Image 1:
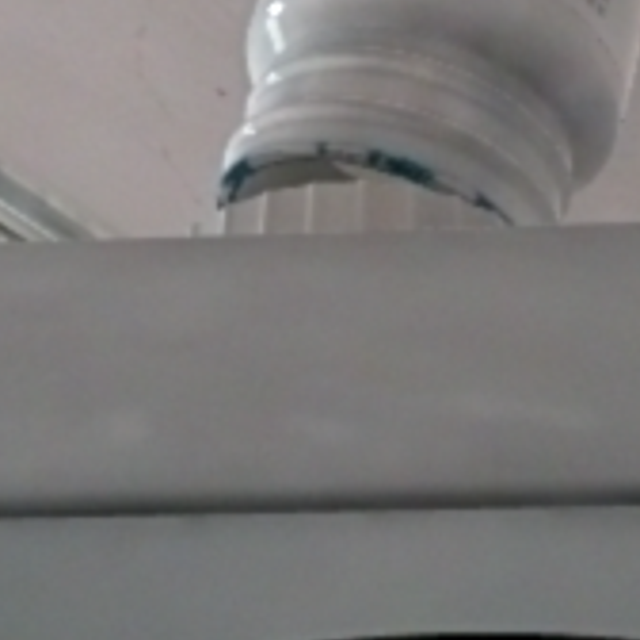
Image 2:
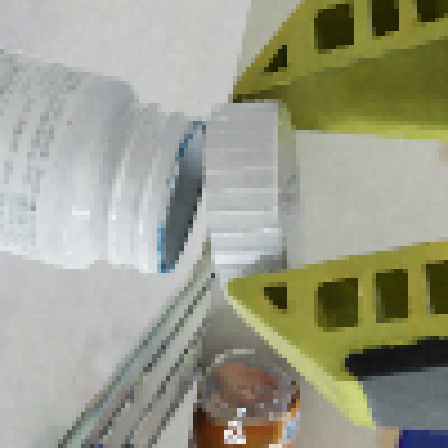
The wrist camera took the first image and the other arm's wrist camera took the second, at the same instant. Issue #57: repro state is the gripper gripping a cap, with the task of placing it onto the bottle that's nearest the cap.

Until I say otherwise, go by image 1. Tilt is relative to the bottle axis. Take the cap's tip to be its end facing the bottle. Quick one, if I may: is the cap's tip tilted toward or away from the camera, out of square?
Away

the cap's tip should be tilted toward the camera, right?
yes

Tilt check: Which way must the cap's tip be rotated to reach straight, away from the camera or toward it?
The tip must be rotated 11° toward the camera.

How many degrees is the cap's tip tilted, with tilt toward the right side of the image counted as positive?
-15°

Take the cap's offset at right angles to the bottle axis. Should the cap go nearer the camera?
No
